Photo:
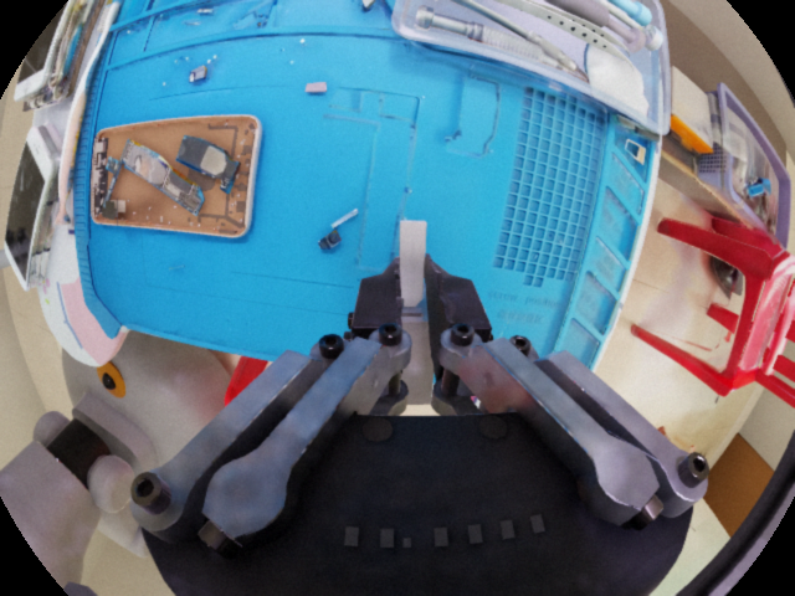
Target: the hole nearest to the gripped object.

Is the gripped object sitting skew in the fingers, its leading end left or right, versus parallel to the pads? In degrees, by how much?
0.0°

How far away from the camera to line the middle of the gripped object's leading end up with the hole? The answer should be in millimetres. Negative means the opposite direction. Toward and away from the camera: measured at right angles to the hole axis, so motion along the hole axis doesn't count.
-6.7

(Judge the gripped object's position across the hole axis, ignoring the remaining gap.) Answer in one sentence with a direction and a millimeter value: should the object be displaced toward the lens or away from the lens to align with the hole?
It should be displaced 6.7 mm toward the lens.

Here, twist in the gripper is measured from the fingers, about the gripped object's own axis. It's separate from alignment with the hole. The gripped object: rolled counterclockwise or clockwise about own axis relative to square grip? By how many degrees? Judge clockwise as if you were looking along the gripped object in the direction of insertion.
Counterclockwise, 0.7°

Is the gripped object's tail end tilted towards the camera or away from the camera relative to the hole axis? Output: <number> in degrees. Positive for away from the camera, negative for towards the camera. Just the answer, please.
-0.4

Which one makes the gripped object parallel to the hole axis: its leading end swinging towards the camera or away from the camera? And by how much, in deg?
Towards, 0.4°

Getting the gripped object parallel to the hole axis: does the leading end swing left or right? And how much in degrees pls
Left, 0.3°
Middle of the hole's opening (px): (409, 314)
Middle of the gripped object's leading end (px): (410, 305)
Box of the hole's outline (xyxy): [395, 312, 423, 316]
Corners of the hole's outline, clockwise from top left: (395, 312), (422, 313), (423, 316), (396, 316)
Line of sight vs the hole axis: 66.4°
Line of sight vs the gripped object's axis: 67.6°
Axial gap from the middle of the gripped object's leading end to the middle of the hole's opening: 1.4 mm
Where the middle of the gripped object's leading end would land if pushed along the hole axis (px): (410, 308)
